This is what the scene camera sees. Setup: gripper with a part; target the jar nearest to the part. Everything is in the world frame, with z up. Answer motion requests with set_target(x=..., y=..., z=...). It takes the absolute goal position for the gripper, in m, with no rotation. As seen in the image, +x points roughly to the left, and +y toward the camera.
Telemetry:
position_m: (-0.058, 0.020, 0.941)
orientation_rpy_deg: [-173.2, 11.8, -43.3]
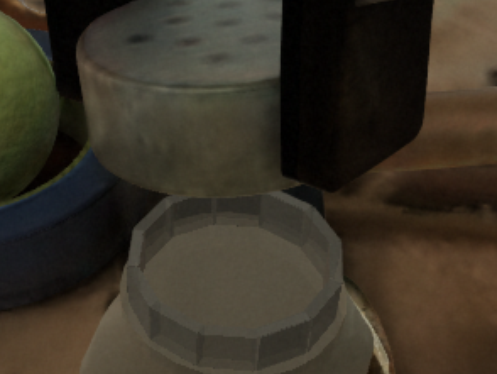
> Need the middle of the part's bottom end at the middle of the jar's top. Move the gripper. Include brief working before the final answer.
Now at (-0.058, 0.020, 0.941)
Move by (-0.002, 0.001, -0.025)
x: -0.058 - 0.002 = -0.060
y: 0.020 + 0.001 = 0.021
z: 0.941 - 0.025 = 0.916
So: set_target(x=-0.060, y=0.021, z=0.916)
